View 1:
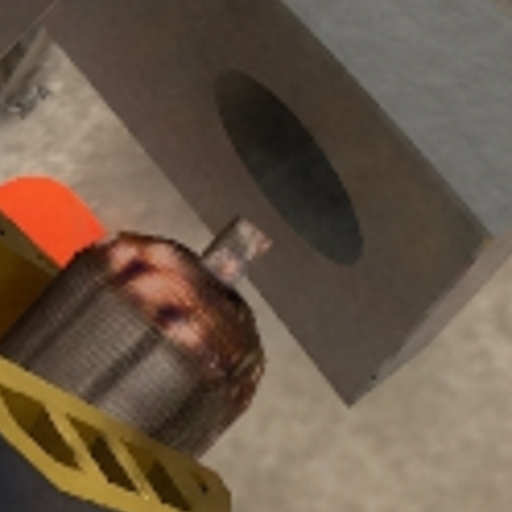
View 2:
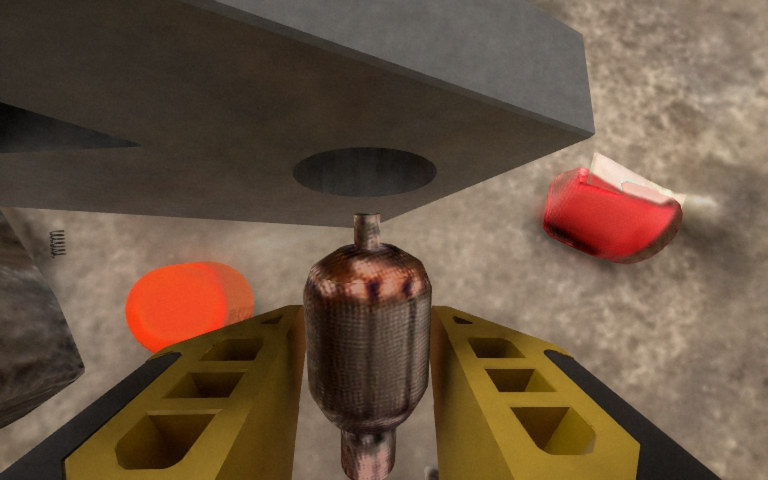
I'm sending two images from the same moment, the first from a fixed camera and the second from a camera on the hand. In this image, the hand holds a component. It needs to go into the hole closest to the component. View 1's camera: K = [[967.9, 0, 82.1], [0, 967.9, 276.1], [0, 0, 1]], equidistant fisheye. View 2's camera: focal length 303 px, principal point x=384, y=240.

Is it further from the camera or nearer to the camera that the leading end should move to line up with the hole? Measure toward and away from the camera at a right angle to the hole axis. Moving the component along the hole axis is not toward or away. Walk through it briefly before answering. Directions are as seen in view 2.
View 2: leading end at x=366, y=213, hole at x=365, y=177
View 1: leading end at x=256, y=227, hole at x=285, y=168
Let g be the gap along the axis, d the offset away from view 2's camera, and s the offset to the right in view 2
s ≈ 0.1 mm
In view 2 it looks 9.1 mm out along the axis: 0.94 g + 0.33 d = 9.1
In view 1 it looks 4.5 mm across the axis (down is positive): 0.65 d + 0.76 s = 4.5
Solving: g = 7.3 mm, d = 6.8 mm
Answer: Nearer
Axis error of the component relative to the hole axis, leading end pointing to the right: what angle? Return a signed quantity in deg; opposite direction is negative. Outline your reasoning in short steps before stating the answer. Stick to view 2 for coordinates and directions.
Leading end at x=366, y=213
50 mm back along its center line: x=367, y=382
If it were straight, that would be at x=370, y=419
The difference has a component of 2.7 px to the left
At about 3.77 px/mm, that's 2.7 / 3.77 = 0.7 mm
Its rear end leans asin(0.7 / 50) = 1° that way, so its leading end points to the right
Answer: 1
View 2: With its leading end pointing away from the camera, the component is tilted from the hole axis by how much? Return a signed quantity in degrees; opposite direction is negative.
-20
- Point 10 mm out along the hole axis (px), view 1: x=230, y=207
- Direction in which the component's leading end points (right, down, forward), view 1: [0.66, -0.73, -0.19]
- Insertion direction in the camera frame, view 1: [0.82, -0.57, 0.08]
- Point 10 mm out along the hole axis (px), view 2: x=366, y=218
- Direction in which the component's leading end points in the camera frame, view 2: [0.01, -0.98, -0.21]
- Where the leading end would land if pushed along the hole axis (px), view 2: x=366, y=186
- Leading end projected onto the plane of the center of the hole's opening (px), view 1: x=294, y=199
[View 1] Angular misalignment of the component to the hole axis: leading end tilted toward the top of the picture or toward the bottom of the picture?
Up
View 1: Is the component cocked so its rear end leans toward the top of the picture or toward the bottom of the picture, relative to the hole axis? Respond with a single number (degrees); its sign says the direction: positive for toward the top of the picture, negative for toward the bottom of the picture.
-12
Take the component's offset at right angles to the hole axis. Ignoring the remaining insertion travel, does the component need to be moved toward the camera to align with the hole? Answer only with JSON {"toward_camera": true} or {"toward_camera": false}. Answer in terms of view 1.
{"toward_camera": true}
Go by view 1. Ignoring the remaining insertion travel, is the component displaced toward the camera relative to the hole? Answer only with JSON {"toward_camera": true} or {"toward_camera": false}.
{"toward_camera": false}
